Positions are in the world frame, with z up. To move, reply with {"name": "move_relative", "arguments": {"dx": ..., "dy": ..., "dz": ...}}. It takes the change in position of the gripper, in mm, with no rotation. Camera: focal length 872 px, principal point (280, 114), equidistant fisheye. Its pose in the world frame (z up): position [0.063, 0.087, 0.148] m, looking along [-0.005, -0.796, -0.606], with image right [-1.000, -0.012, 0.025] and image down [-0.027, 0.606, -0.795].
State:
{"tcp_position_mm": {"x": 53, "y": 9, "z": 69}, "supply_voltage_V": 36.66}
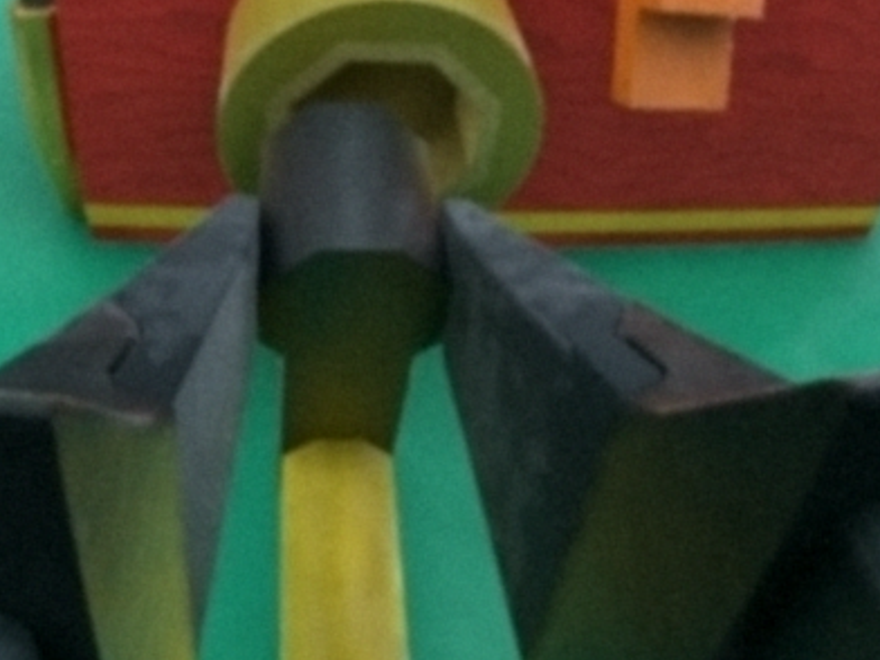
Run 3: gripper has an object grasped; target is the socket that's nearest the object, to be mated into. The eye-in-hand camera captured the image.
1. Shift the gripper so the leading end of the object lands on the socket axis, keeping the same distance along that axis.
{"name": "move_relative", "arguments": {"dx": -6, "dy": 0, "dz": -1}}
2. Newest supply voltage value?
36.66 V
